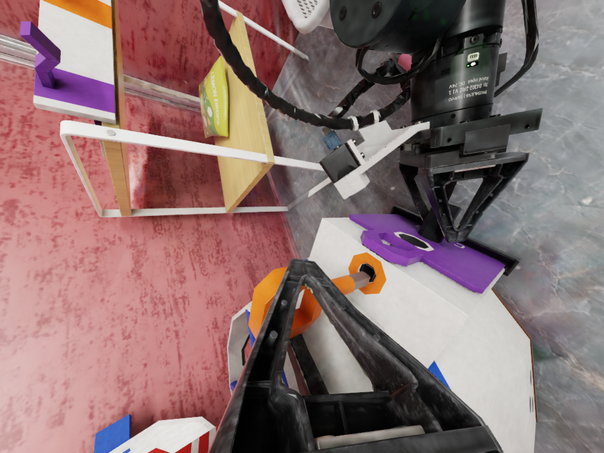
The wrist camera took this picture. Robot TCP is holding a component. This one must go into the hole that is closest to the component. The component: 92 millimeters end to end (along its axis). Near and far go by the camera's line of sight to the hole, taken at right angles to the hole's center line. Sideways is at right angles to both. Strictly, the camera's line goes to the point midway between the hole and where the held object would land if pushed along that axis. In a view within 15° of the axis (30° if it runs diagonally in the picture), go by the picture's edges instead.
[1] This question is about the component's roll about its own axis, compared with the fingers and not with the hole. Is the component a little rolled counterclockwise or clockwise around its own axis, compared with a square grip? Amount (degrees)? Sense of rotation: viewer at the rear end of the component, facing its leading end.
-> Can't tell exactly from this view: somewhere between 3° clockwise and 26° counterclockwise. A closer look or another angle would help.
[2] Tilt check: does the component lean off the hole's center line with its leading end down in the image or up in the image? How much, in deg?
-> 0°
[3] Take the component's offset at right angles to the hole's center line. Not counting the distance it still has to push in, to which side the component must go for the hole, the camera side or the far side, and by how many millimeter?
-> To the far side, 2.6 mm.
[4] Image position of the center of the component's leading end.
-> (366, 277)
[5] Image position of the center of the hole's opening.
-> (365, 273)
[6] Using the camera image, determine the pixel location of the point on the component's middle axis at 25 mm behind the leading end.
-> (345, 284)
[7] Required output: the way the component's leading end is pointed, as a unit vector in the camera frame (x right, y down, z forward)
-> [0.79, -0.05, 0.62]
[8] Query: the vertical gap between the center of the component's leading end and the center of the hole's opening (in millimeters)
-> 4.5
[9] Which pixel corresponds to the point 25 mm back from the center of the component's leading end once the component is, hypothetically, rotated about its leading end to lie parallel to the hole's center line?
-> (345, 284)
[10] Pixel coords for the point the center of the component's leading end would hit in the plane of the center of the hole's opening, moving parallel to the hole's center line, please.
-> (369, 276)
